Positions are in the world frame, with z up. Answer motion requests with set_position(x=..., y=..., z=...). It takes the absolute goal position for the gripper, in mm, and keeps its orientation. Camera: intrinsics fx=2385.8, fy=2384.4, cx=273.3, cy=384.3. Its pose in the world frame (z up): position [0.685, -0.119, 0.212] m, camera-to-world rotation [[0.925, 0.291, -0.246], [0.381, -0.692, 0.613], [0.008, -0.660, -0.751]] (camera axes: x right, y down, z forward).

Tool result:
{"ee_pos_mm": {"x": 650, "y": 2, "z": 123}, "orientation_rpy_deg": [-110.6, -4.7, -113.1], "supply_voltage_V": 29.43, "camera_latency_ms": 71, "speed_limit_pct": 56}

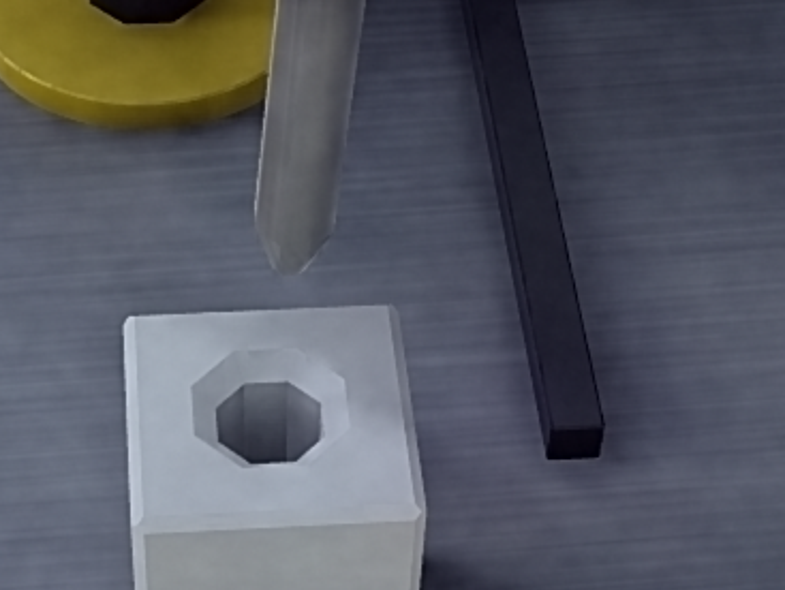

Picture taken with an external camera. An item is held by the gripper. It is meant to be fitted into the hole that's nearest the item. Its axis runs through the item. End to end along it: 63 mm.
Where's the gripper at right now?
{"x": 650, "y": 2, "z": 123}
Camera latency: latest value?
71 ms
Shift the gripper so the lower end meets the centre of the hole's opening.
set_position(x=649, y=1, z=107)
